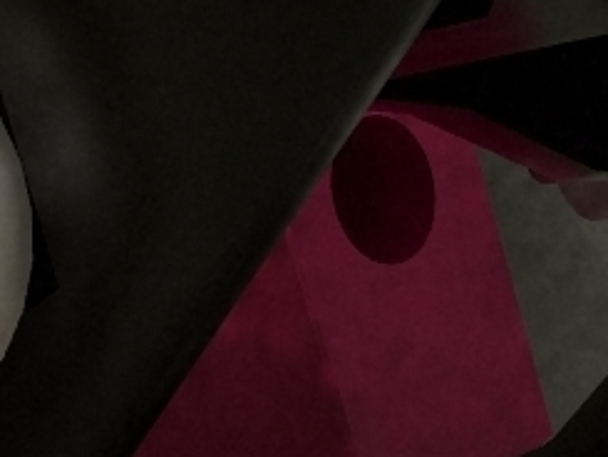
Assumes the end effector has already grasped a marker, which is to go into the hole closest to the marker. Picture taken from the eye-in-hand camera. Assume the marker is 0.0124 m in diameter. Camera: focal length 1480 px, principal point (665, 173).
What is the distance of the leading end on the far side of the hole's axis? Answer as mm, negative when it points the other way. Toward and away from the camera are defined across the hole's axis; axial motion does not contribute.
7
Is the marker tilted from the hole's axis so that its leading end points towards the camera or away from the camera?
away
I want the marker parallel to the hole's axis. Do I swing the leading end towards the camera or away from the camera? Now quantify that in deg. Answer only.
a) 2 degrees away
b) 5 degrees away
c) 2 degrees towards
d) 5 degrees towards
d
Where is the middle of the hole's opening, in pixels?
(385, 189)
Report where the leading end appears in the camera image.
(532, 168)
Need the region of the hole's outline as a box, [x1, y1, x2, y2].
[331, 115, 435, 264]
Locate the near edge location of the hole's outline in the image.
(332, 198)
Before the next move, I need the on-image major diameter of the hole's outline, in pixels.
150
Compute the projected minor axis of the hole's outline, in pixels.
102
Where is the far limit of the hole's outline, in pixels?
(433, 181)
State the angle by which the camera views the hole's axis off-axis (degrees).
48
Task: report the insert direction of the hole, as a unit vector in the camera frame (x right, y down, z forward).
[-0.84, 0.13, 0.52]
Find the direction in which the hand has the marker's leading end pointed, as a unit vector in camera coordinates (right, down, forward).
[-0.80, 0.10, 0.60]
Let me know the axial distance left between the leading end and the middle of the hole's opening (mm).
12
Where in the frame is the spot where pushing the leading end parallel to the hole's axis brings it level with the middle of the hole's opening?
(436, 184)
